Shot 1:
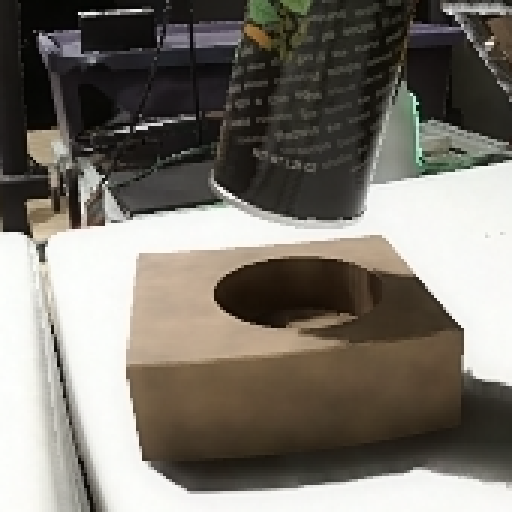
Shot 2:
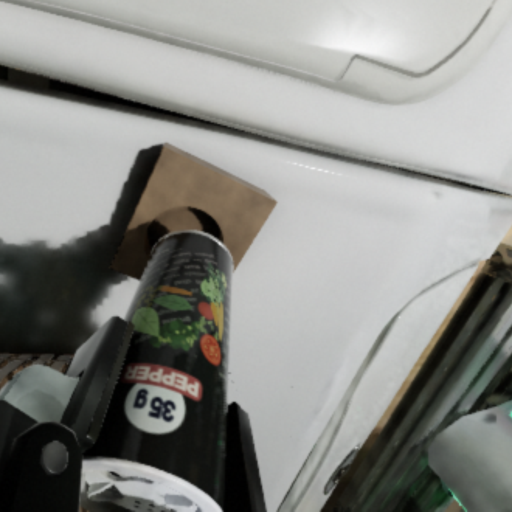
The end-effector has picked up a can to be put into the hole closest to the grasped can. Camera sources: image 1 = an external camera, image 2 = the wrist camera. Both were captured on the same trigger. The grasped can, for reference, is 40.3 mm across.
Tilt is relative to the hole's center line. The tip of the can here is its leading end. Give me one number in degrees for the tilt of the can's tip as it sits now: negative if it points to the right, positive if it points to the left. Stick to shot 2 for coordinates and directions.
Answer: -10°
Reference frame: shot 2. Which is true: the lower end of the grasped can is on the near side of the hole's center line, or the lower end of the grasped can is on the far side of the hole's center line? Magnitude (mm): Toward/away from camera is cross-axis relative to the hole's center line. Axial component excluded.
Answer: 0 mm
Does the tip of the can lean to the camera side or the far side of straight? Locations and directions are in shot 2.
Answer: It leans to the camera side, by 10°.
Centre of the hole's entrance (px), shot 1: x=298, y=289
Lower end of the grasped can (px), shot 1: x=287, y=197
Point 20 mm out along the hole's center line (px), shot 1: x=296, y=217
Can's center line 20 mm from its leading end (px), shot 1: x=304, y=122
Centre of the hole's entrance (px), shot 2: x=183, y=244
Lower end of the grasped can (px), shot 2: x=191, y=264
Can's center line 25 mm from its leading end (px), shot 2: x=182, y=301
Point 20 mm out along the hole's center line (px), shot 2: x=183, y=260
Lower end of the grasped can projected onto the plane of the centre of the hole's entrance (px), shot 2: x=189, y=244
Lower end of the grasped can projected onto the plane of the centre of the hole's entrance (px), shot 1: x=290, y=285
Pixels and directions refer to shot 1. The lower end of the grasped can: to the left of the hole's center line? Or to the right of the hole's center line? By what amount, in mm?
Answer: 2 mm left
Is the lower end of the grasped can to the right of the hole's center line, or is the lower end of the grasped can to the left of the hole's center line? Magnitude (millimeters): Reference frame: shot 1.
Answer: 2 mm left
